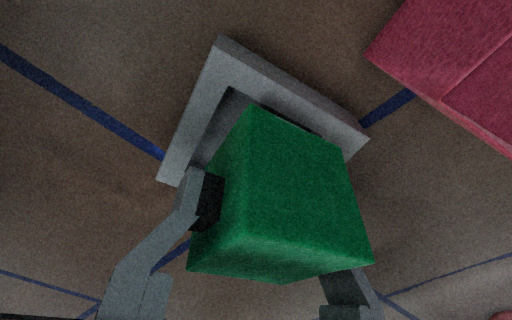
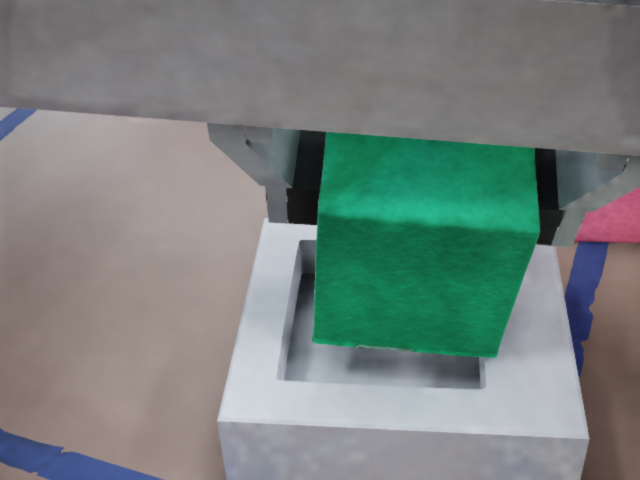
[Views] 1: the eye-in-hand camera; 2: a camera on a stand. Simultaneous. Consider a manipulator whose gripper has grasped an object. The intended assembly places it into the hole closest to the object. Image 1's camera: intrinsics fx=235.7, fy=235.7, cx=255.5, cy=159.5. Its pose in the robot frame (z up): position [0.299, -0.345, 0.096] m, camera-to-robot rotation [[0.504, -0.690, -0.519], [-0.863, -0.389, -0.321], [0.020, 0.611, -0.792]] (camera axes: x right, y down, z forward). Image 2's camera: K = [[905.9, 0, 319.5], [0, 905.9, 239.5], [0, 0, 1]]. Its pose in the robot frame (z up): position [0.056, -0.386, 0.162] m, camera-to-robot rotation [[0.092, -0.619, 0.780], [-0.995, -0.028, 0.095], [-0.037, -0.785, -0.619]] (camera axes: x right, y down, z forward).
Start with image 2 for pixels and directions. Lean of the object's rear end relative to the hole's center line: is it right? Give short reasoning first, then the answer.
Leading end at (406, 268)
30 mm back along its center line: (416, 194)
If it were straight, that would be at (409, 175)
The difference has a component of 6.6 px right
At about 4.13 px/mm, that's 6.6 / 4.13 = 1.6 mm
Its rear end leans asin(1.6 / 30) = 3° that way, so its leading end points left
Answer: Yes
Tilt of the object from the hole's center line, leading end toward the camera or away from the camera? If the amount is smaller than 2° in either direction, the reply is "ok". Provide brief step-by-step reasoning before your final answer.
If it were straight, the object would be seen about 50° from end-on
It's seen about 37° from end-on
Its rear end leans 50 - 37 = 13° toward the camera, so its leading end points away from the camera
Answer: Away
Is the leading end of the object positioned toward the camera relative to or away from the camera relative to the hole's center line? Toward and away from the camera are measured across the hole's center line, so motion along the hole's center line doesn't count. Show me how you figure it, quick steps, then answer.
Image 2: leading end at (406, 268), hole at (384, 307)
Image 1: leading end at (266, 160), hole at (249, 155)
Let g be the gap along the axis, d the offset away from image 2's camera, and s the offset to the right in image 2
s ≈ 5.9 mm
In image 2 it looks 10.4 mm out along the axis: 0.74 g + 0.68 d - 0.01 s = 10.4
In image 1 it looks 2.2 mm out along the axis: 0.6 g - 0.71 d + 0.38 s = 2.2
Solving: g = 7.9 mm, d = 6.8 mm
Answer: Away
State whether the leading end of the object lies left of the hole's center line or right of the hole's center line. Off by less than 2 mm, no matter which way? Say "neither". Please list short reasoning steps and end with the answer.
Leading end at (406, 268), hole at (384, 307)
Gap along the axis ≈ 8.0 mm
Pushed straight in, it lands at (406, 291)
Its miss has a component of 21.8 px right
Scale that way ≈ 3.72 px/mm
Offset = 21.8 / 3.72 = 5.9 mm
Answer: Right
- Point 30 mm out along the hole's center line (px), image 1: (249, 198)
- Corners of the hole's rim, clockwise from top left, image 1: (228, 84), (323, 136), (263, 203), (182, 172)
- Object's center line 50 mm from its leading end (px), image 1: (264, 270)
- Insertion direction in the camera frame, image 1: [-0.02, -0.61, 0.79]
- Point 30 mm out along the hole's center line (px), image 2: (385, 217)
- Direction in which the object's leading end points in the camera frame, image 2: [0.00, 0.62, 0.78]
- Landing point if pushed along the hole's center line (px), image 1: (265, 150)
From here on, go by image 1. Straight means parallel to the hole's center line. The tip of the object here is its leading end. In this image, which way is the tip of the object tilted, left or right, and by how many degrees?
Right, 4 degrees
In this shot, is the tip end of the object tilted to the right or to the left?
It's tilted to the right.
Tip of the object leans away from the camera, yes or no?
No
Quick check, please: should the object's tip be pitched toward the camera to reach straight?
No
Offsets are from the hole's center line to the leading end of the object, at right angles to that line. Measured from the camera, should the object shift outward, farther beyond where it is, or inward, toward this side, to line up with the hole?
Outward
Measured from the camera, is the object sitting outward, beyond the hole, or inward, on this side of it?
Inward
